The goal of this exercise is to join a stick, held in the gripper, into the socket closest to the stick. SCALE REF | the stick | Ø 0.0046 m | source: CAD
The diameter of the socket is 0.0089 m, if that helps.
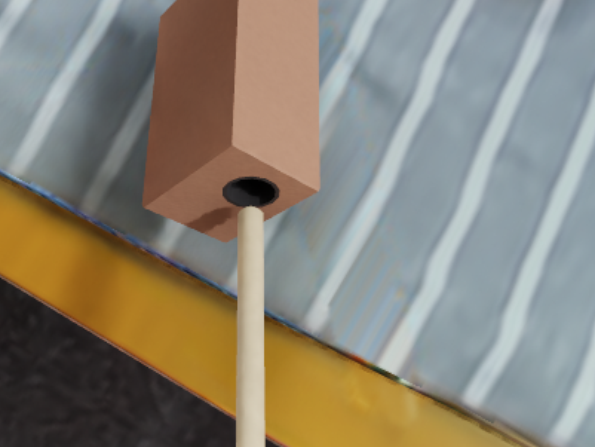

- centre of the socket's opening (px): (250,192)
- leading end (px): (250,209)
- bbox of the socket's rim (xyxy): [226, 179, 275, 205]
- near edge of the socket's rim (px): (251,178)
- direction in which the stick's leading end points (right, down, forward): [0.02, -0.93, 0.38]
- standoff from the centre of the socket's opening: 3 mm
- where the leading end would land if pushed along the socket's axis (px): (250,197)
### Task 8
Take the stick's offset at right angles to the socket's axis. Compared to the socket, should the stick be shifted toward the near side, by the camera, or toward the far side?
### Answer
Toward the near side, 2 mm.
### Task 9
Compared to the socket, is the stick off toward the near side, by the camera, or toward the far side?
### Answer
Toward the far side, 2 mm.
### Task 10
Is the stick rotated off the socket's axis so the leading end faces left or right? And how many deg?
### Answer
2° left
